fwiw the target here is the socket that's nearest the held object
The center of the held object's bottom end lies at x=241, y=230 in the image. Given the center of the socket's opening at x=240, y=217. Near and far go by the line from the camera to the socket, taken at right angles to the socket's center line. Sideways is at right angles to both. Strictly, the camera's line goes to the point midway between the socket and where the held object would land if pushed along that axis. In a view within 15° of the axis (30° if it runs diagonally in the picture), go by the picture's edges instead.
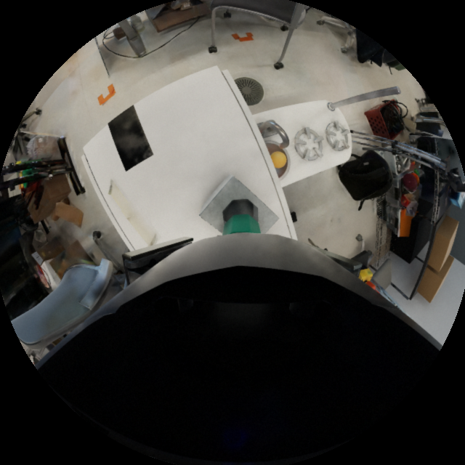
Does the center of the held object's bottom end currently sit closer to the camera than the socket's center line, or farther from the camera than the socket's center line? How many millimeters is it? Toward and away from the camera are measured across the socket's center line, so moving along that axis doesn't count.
Farther, 12.6 mm

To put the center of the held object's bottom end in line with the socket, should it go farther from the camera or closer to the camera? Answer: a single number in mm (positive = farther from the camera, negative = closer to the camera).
-12.6

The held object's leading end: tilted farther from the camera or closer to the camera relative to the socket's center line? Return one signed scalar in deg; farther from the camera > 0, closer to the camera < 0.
-2

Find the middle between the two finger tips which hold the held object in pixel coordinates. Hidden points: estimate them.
x=241, y=245

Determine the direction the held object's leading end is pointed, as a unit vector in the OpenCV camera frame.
[0.04, -0.47, 0.88]

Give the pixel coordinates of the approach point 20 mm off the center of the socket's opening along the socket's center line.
x=244, y=222

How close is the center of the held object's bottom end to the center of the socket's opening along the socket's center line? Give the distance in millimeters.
Hard to tell at this size: probably 0 to 19 mm. A closer look would settle it.

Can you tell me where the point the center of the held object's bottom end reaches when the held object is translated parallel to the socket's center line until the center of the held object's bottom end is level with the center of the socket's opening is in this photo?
x=241, y=228
